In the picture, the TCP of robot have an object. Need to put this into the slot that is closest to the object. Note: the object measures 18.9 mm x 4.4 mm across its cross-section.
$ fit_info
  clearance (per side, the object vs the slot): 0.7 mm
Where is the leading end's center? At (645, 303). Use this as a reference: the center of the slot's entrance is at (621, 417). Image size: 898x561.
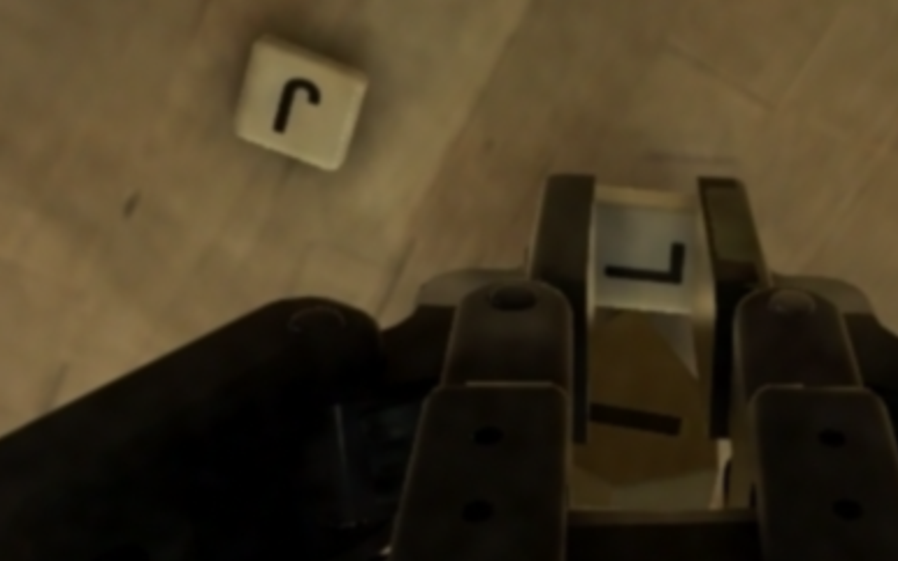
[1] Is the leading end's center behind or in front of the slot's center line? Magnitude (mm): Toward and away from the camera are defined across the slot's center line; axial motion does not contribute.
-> in front, 5 mm

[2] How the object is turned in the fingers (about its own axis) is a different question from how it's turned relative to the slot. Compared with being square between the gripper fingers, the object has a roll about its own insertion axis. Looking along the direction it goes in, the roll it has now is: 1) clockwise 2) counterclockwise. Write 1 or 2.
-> 1

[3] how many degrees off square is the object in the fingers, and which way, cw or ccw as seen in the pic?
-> 7° cw

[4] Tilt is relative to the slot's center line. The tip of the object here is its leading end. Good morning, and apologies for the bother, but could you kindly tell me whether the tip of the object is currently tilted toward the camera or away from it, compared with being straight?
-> Away

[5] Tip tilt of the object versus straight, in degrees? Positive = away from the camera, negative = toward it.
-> +11°

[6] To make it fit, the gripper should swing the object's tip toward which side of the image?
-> Left

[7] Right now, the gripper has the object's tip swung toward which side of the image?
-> Right

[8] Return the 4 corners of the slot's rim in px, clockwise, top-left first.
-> (562, 397), (682, 417), (681, 437), (558, 416)

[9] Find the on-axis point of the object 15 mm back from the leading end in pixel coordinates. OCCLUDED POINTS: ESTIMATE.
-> (649, 221)

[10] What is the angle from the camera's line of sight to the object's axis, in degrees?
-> 53°

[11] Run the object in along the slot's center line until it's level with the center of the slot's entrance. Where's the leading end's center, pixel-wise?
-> (618, 433)

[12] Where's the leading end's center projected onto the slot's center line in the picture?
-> (648, 289)
